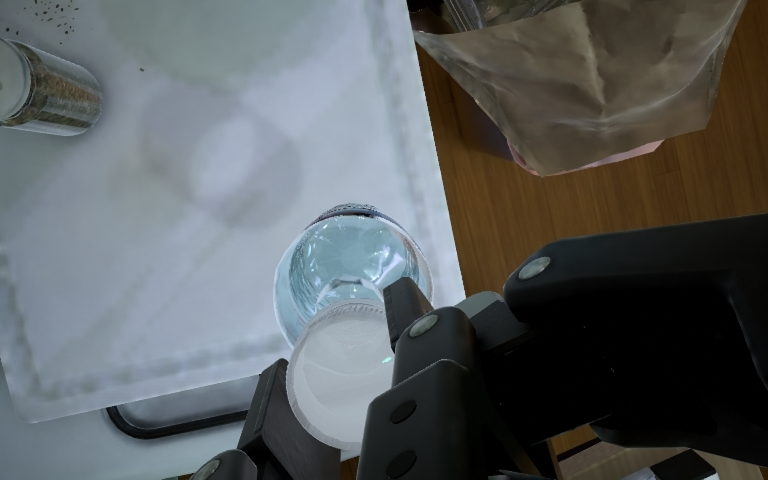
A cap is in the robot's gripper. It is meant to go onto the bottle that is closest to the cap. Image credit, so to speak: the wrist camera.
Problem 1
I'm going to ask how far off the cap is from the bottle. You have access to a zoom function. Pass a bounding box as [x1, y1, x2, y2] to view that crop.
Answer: [180, 160, 500, 480]
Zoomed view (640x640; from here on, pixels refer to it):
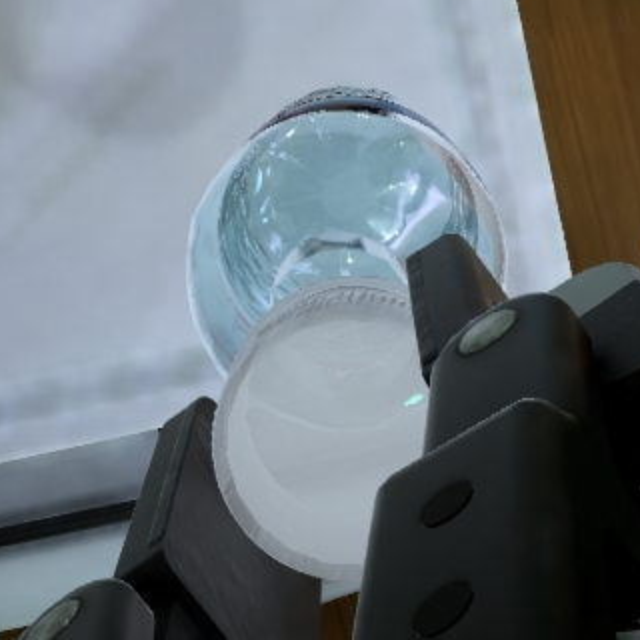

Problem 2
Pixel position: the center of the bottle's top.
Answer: (341, 322)

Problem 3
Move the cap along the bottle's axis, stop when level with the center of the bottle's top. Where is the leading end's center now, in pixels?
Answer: (359, 281)

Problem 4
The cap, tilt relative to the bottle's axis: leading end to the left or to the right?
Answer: Right

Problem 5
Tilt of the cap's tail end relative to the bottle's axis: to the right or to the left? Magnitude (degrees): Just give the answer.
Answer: Left, 3.5°

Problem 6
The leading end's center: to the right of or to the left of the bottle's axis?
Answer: Right

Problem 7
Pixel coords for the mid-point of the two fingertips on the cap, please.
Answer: (365, 403)

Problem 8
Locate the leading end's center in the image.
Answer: (359, 408)

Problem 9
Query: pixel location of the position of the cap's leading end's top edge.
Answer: (359, 274)

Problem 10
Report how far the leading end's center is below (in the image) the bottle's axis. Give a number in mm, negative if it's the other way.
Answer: -6.7

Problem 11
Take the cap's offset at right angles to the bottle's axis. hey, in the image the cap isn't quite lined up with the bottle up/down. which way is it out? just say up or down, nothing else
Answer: up

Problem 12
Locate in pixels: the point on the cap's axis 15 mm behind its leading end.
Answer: (349, 449)

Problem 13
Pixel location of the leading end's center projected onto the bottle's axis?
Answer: (332, 469)
